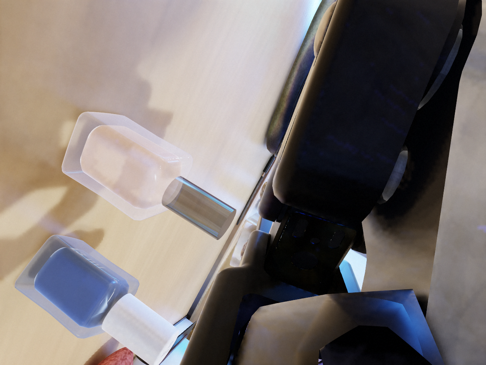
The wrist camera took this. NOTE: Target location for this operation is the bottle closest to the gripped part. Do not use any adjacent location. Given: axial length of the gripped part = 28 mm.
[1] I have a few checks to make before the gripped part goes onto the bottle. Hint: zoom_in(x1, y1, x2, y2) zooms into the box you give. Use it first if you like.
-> zoom_in(180, 180, 280, 280)
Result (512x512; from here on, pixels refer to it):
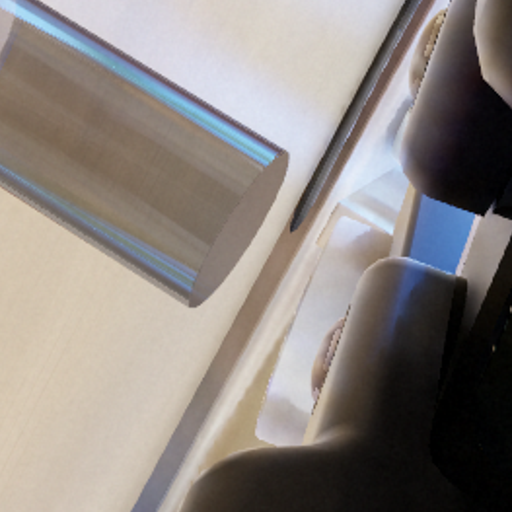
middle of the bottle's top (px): (241,230)
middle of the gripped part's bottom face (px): (299,325)
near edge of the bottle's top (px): (227,219)
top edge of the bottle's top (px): (290,151)
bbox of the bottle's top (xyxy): [190, 150, 290, 308]
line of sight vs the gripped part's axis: 86°
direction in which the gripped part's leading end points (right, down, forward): [-0.93, -0.35, 0.13]
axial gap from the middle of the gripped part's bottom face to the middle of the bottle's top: 6.6 mm
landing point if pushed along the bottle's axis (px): (225,278)
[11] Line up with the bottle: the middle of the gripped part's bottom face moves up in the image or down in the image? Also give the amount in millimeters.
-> 3.6 mm up
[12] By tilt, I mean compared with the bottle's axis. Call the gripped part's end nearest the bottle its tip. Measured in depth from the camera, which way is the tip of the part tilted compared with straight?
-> Toward the camera
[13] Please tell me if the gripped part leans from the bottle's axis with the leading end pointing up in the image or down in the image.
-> down
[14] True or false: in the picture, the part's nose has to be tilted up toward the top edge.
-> True
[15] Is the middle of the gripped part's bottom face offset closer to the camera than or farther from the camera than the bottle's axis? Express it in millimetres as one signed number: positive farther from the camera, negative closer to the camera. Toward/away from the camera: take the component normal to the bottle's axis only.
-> 4.8
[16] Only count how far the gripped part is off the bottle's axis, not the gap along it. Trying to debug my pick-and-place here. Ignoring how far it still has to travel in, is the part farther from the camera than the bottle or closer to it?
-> Farther
